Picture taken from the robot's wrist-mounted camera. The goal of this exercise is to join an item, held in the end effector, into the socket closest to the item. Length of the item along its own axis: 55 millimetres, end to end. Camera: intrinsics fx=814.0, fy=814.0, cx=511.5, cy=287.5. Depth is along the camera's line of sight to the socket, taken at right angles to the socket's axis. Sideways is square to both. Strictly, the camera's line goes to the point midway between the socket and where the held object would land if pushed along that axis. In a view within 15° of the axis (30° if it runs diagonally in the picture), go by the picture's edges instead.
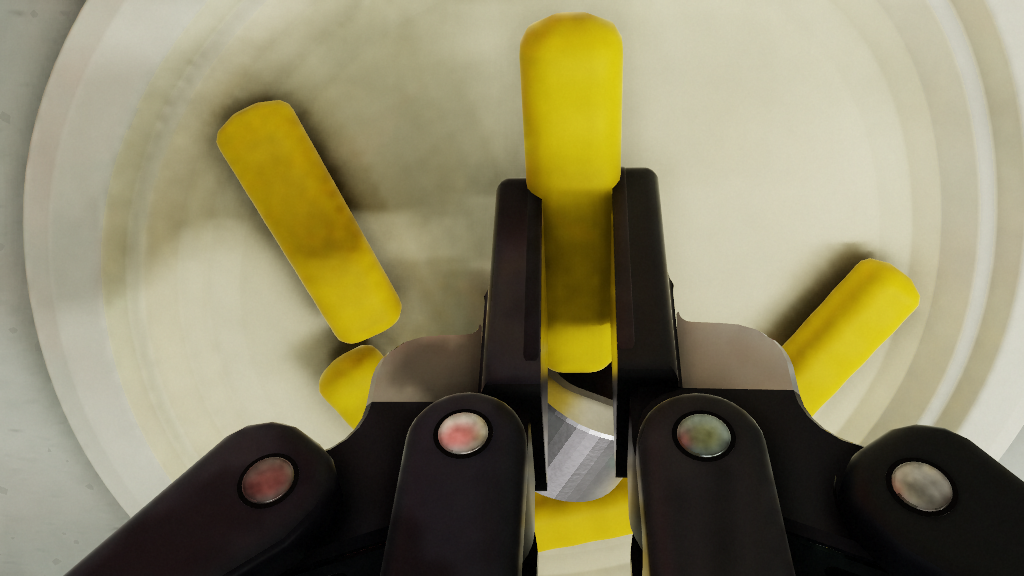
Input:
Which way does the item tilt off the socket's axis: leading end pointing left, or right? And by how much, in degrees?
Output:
25° right
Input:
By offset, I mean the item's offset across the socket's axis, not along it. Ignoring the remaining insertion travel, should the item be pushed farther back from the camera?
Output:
Yes.
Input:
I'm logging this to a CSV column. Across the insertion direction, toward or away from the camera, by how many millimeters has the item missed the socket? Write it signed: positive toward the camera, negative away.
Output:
4
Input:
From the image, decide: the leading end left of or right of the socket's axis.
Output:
left
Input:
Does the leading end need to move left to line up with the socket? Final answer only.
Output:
no
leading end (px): (576, 361)
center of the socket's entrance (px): (593, 365)
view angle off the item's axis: 48°
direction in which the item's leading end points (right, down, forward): [0.06, 0.80, 0.60]
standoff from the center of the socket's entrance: 2 mm
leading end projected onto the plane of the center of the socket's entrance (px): (571, 369)
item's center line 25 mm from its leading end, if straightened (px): (656, 242)
